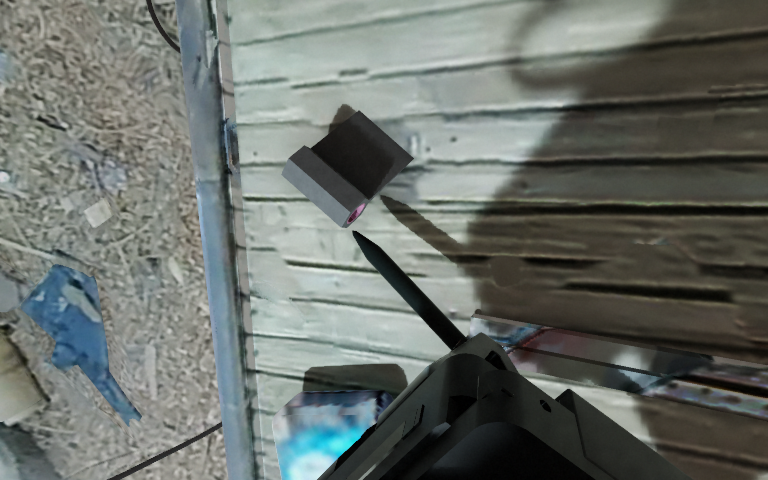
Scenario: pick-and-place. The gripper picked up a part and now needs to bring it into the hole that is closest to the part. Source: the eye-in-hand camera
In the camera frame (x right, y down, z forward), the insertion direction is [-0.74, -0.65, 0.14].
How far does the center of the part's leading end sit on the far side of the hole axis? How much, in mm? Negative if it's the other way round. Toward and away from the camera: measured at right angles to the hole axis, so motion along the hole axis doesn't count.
9.0
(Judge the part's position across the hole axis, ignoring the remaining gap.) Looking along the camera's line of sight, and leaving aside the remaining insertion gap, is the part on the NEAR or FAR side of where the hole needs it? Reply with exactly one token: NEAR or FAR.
FAR
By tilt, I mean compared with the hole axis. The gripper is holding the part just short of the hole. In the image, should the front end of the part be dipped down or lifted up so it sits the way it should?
down
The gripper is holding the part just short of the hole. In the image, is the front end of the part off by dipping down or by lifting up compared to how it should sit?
up
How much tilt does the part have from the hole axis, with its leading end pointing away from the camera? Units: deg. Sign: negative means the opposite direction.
10
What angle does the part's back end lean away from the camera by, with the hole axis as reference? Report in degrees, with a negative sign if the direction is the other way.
-10
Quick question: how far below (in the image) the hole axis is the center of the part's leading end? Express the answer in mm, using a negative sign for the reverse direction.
6.2
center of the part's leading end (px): (351, 229)
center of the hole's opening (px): (356, 213)
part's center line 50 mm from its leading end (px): (434, 317)
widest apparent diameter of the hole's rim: 23 px
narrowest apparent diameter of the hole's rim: 5 px
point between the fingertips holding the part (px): (476, 355)
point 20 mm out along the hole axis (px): (393, 246)
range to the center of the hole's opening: 19.5 cm
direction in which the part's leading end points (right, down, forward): [-0.66, -0.69, 0.31]
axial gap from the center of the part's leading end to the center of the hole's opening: 1.2 mm
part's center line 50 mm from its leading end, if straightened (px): (442, 310)
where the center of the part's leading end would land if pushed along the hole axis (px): (349, 228)
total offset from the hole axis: 10.9 mm
